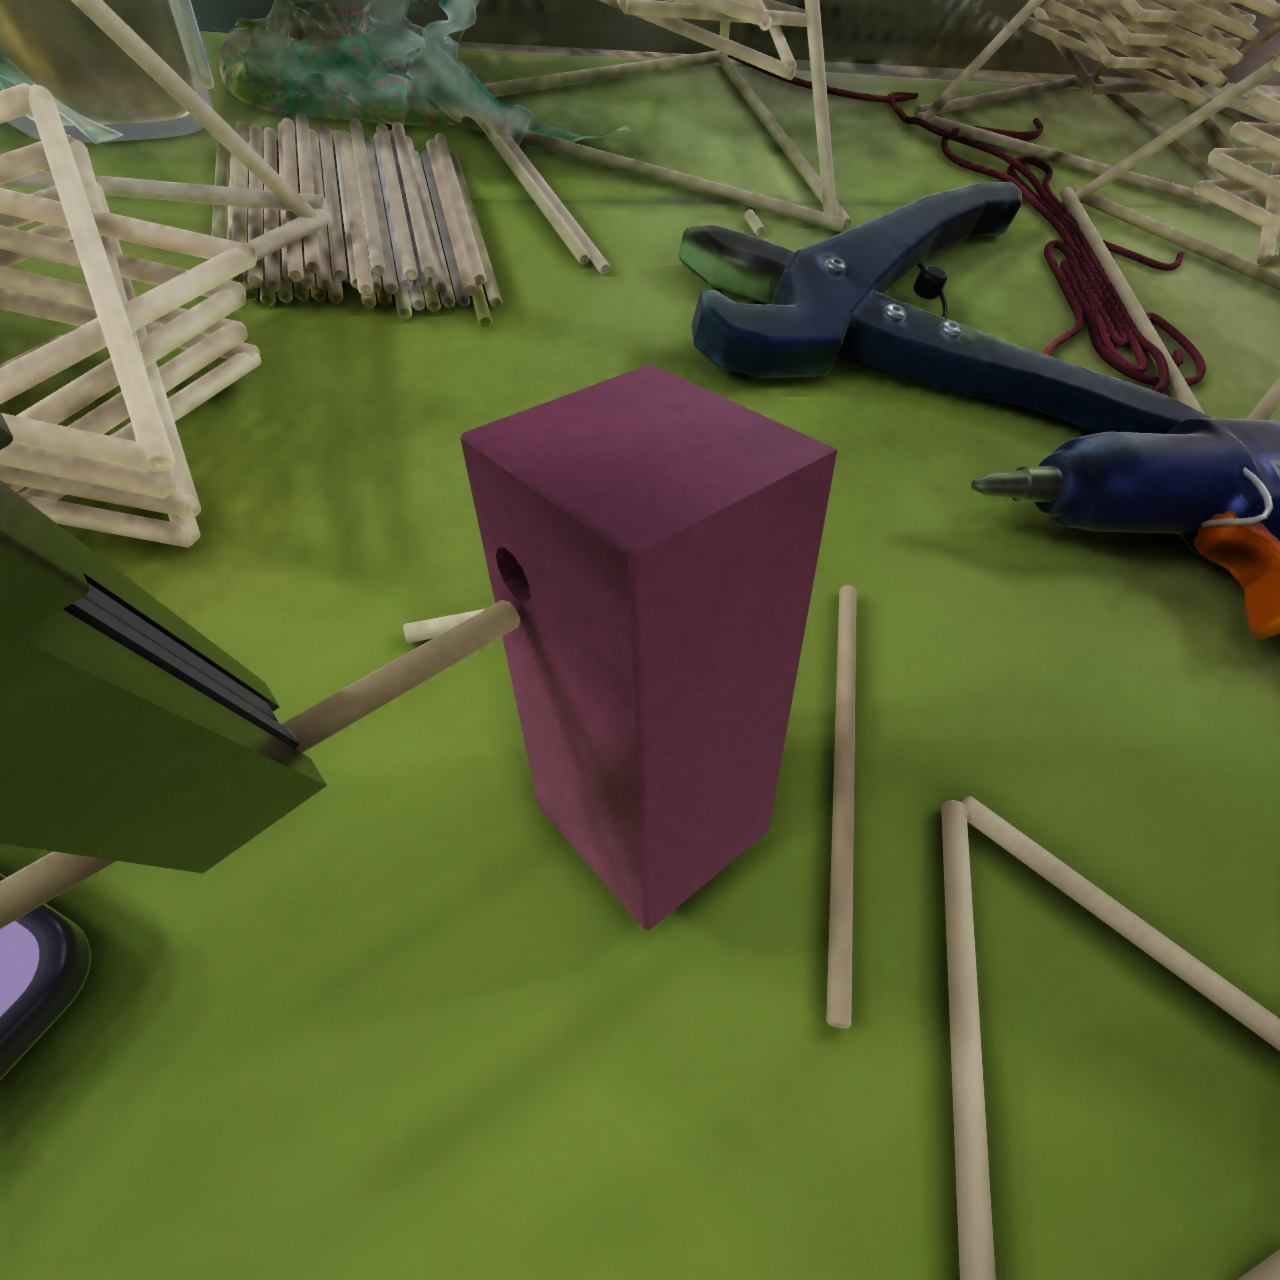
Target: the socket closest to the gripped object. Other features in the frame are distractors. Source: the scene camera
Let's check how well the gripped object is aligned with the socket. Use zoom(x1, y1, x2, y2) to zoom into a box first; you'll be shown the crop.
zoom(290, 430, 590, 730)
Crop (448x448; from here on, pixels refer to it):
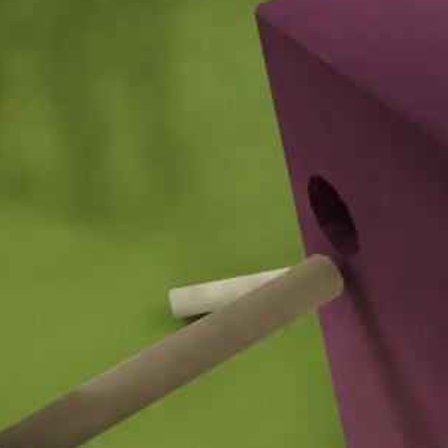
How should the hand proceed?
Tilt the gripped object's rear end 3° up in the image and 4° closer to the camera, pivoting on its leading end. Shift the gripped object 4.2 mm up in the image and 2.9 mm closer to the camera. Then guide it straight in.
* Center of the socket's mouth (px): [332, 217]
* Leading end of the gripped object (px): [333, 271]
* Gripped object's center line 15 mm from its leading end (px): [182, 357]
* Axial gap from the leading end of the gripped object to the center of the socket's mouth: 1.2 mm
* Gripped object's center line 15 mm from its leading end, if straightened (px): [180, 349]
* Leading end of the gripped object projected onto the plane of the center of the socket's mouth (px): [345, 265]
